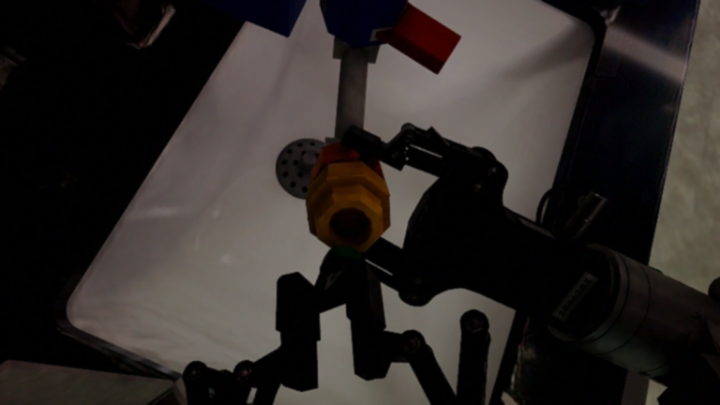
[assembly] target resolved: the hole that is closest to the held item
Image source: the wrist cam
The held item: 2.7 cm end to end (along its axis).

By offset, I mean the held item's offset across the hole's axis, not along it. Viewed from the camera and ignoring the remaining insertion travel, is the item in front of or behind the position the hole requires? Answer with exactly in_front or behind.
behind

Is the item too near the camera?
No

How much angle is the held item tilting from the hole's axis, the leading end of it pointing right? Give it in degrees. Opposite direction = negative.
9

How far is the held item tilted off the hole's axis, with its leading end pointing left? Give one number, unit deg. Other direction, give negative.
-9

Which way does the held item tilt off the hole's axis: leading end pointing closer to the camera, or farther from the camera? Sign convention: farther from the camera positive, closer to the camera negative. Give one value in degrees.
7

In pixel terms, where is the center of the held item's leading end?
[344, 261]

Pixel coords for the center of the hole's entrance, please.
[349, 228]

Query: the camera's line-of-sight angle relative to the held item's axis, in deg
29°

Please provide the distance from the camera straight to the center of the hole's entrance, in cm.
16.4 cm

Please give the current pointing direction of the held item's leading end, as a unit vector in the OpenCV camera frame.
[0.11, -0.33, 0.94]

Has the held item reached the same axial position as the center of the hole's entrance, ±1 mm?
No

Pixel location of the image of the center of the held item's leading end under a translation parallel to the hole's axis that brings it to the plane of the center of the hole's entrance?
[344, 248]
